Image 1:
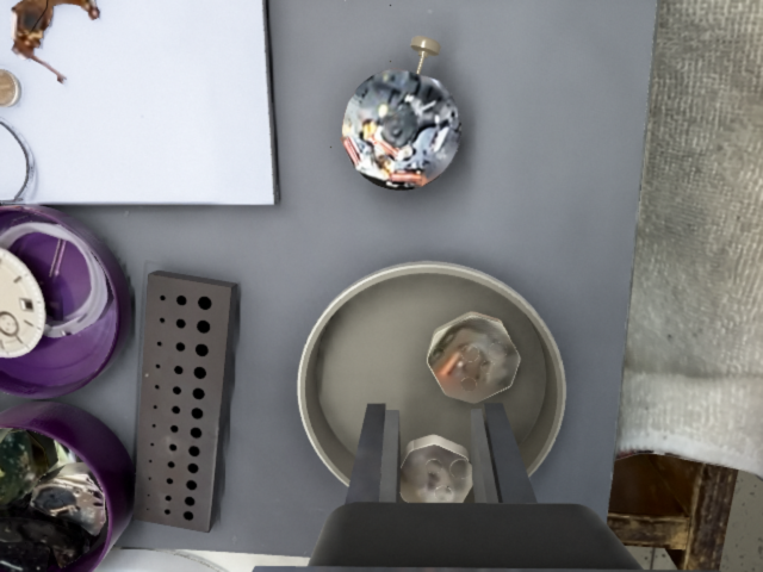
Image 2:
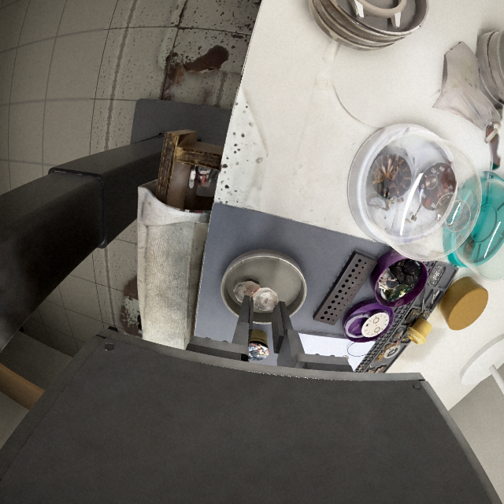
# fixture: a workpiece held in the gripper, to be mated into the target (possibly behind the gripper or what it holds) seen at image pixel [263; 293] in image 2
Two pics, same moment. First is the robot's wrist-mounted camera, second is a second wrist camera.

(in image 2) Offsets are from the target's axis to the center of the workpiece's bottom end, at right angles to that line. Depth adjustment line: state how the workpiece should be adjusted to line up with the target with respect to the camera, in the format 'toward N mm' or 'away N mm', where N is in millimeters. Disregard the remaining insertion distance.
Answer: away 10 mm
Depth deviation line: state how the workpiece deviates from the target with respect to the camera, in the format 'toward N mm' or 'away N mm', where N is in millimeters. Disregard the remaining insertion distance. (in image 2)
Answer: toward 10 mm
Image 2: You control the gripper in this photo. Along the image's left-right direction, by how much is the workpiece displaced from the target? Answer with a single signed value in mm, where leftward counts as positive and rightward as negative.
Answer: -1 mm
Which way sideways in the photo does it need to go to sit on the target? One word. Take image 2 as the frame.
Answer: left
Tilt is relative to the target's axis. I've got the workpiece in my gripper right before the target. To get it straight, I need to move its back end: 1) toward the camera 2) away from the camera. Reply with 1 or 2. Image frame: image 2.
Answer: 2
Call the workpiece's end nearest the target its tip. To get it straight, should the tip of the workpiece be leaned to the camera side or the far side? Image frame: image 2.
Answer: Lean it 4° to the camera side.
